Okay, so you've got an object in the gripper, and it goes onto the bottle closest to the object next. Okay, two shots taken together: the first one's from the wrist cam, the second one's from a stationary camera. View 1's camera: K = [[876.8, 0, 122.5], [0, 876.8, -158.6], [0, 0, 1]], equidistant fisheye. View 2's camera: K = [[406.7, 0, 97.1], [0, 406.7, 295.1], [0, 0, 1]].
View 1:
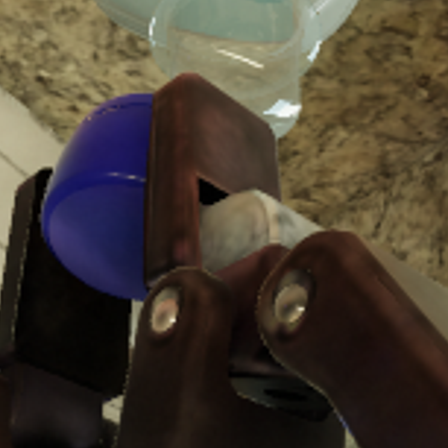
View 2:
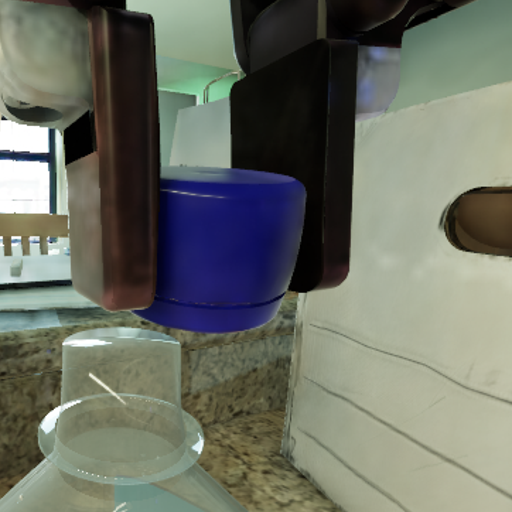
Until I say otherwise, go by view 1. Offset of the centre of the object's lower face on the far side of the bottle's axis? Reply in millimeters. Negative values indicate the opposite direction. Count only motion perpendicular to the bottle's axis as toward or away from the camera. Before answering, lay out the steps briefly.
View 1: leading end at (156, 156), bottle at (235, 109)
View 2: leading end at (192, 298), bottle at (121, 342)
Let g be the gap along the axis, d the offset away from view 1's camera, and s the offset to the right in view 1
s ≈ -13.1 mm
In view 1 it looks 8.0 mm out along the axis: 0.74 g + 0.68 d + 0.04 s = 8.0
In view 2 it looks 8.1 mm out along the axis: 0.96 g + 0.27 d + 0.12 s = 8.1
Solving: g = 9.4 mm, d = 2.3 mm
=> +2.3
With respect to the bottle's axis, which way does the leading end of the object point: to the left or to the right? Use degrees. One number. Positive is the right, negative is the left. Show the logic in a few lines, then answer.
Leading end at (156, 156)
20 mm back along its center line: (132, 238)
If it were straight, that would be at (148, 253)
The difference has a component of 16.1 px to the left
At about 6.54 px/mm, that's 16.1 / 6.54 = 2.5 mm
Its back end leans asin(2.5 / 20) = 7° that way, so its leading end points to the right
=> +7
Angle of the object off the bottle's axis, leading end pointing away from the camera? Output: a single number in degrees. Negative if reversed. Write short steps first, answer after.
If it were straight, the object would be seen about 51° from end-on
It's seen about 42° from end-on
Its back end leans 51 - 42 = 9° nearer to the camera, so its leading end points further from the camera
=> +9
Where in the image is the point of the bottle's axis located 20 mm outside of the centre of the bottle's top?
(234, 200)
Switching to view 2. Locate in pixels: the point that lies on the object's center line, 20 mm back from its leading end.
(207, 184)
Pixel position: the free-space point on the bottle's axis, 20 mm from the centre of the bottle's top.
(122, 239)
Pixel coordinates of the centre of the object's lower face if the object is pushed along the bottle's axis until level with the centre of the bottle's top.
(190, 349)
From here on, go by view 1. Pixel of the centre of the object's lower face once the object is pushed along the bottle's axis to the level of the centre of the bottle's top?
(160, 115)
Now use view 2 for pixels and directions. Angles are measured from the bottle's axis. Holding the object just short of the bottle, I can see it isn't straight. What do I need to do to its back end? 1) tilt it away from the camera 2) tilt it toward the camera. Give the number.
1
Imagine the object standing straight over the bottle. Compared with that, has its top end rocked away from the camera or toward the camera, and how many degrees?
Toward the camera, 11 degrees.
